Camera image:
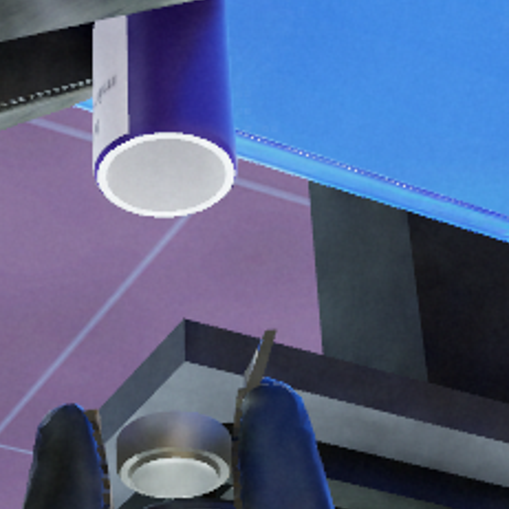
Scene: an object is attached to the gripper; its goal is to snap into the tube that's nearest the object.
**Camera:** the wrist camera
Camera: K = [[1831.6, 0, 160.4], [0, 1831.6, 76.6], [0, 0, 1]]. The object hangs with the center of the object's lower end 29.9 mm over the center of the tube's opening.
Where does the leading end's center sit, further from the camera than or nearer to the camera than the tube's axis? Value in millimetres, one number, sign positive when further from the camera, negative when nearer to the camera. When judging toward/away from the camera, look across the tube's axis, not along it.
-6.6
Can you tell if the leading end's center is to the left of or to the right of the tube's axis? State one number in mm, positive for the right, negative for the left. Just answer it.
0.2
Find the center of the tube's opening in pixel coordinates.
(166, 175)
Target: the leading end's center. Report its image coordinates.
(173, 437)
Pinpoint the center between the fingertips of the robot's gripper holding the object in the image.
(173, 426)
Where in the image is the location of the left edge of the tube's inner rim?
(105, 176)
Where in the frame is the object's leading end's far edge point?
(174, 464)
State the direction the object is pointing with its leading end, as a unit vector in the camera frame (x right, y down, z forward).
[-0.02, -0.77, 0.64]
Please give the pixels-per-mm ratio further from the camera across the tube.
6.7
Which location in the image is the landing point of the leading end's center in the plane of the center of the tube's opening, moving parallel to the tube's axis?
(167, 128)
